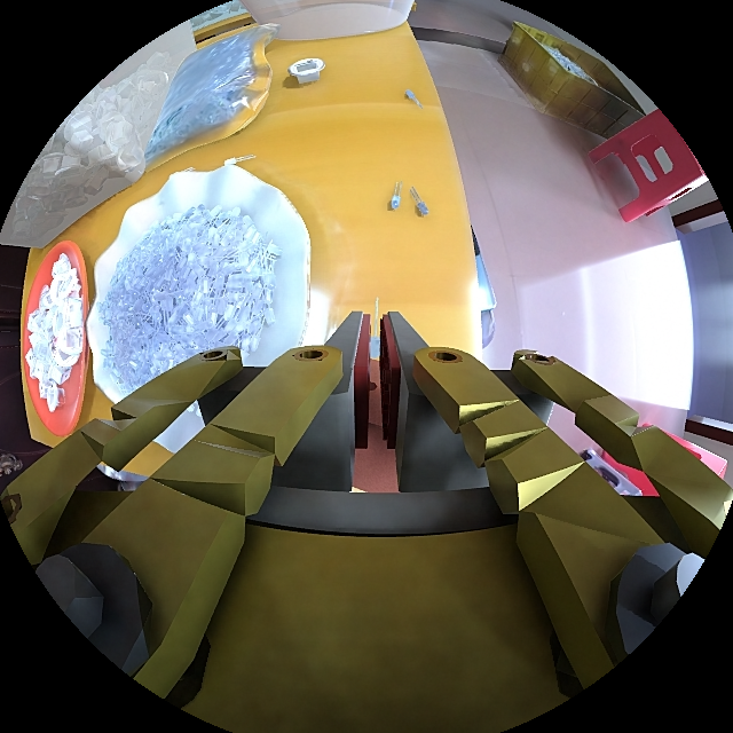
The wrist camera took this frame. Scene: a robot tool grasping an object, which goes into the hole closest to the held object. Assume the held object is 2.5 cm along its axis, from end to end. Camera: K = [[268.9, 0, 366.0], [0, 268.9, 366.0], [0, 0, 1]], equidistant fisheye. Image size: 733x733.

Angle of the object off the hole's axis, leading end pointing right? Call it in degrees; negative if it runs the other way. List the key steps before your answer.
Leading end at [374, 357]
20 mm back along its center line: [376, 310]
If it were straight, that would be at [377, 310]
The difference has a component of 1.3 px left
At about 2.59 px/mm, that's 1.3 / 2.59 = 0.5 mm
Its rear end leans asin(0.5 / 20) = 1° that way, so its leading end points right
Final answer: 1

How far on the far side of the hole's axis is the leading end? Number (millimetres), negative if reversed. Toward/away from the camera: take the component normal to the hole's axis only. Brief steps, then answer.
Leading end at [374, 357], hole at [367, 385]
Gap along the axis ≈ 11.2 mm
Pushed straight in, it lands at [372, 381]
Its miss has a component of 5.0 px farther from the camera
Scale that way ≈ 1.21 px/mm
Offset = 5.0 / 1.21 = 4.1 mm
Final answer: 4.1

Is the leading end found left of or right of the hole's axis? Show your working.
Leading end at [374, 357], hole at [367, 385]
Gap along the axis ≈ 11.2 mm
Pushed straight in, it lands at [372, 381]
Its miss has a component of 4.4 px right
Scale that way ≈ 2.35 px/mm
Offset = 4.4 / 2.35 = 1.9 mm
Final answer: Right

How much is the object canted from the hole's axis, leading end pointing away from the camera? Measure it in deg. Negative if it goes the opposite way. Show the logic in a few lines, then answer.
Leading end at [374, 357]
20 mm back along its center line: [376, 310]
If it were straight, that would be at [377, 310]
The difference has a component of 1.0 px farther from the camera
At about 0.68 px/mm, that's 1.0 / 0.68 = 1.5 mm
Its rear end leans asin(1.5 / 20) = 4° that way, so its leading end points closer to the camera
Final answer: -4
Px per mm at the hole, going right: 2.4
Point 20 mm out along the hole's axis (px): [370, 341]
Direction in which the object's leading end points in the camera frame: [-0.03, 0.92, 0.39]
